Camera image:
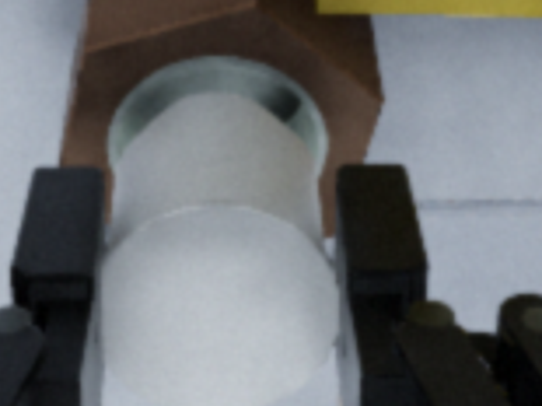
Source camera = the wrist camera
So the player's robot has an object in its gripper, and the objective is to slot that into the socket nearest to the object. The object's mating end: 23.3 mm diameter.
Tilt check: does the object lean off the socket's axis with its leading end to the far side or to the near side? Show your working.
If it were straight, the object would be seen about 38° from end-on
It's seen about 31° from end-on
Its rear end leans 38 - 31 = 7° to the near side, so its leading end points to the far side
Answer: Far side
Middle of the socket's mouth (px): [217, 147]
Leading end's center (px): [216, 181]
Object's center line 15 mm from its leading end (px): [216, 254]
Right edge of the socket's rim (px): [318, 146]
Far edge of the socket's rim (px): [217, 226]
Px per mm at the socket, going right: 8.4
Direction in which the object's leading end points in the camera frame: [-0.06, -0.39, 0.92]
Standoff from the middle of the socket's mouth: 6.0 mm
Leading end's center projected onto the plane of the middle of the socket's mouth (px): [216, 150]
